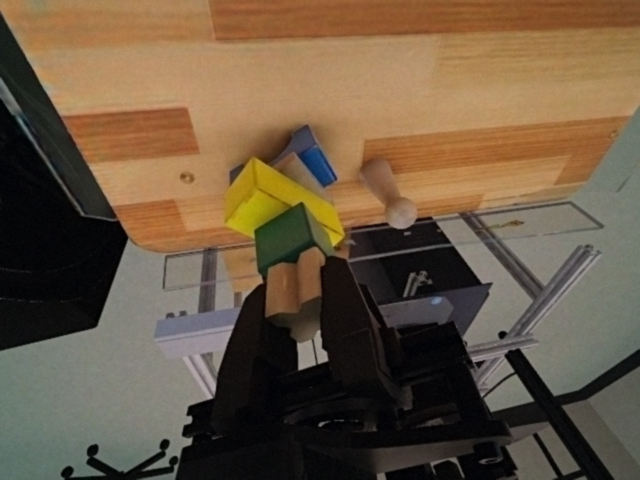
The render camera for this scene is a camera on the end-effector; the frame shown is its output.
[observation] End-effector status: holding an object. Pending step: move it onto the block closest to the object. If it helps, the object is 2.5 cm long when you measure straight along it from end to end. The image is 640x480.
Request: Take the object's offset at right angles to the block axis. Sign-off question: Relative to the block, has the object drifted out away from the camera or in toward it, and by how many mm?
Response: In toward the camera, 4 mm
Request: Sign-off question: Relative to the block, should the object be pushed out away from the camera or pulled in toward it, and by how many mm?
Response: Out away from the camera, 4 mm
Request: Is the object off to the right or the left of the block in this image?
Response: The right
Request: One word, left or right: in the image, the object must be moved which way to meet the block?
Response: left
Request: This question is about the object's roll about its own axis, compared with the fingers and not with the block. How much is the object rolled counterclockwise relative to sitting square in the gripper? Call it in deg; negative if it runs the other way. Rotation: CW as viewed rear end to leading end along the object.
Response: 0
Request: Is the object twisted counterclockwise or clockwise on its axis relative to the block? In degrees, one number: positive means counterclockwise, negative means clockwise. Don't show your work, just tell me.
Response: 1
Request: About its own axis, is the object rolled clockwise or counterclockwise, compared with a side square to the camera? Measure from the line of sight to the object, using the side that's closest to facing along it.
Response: Counterclockwise
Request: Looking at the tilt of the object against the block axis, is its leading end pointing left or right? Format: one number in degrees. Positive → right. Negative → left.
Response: 8
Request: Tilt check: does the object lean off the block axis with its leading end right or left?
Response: Right
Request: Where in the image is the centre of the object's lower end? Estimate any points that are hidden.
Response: (306, 272)
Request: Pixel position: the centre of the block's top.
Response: (301, 273)
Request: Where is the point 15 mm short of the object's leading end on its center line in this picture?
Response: (307, 300)
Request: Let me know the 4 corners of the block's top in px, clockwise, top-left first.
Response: (256, 273), (313, 240), (343, 274), (292, 301)
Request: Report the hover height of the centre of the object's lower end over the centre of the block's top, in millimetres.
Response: 3
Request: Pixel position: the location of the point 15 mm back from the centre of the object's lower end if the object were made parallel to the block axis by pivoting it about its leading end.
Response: (312, 300)
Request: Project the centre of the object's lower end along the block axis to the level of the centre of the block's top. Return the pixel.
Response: (305, 267)
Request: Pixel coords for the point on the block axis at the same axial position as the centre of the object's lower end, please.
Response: (303, 279)
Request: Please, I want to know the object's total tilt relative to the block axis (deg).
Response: 8
